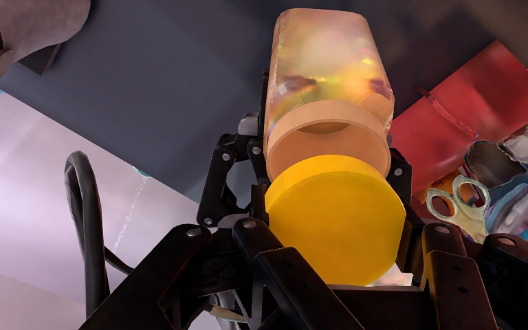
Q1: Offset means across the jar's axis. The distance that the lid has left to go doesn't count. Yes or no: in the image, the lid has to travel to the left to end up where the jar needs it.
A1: No

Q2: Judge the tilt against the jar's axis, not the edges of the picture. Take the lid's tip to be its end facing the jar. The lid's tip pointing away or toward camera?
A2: away

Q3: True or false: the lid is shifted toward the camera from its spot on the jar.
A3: False

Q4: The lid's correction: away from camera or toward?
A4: Toward the camera.

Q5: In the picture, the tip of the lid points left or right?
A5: left

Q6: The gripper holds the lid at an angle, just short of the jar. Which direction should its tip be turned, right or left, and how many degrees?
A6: Right, 8 degrees
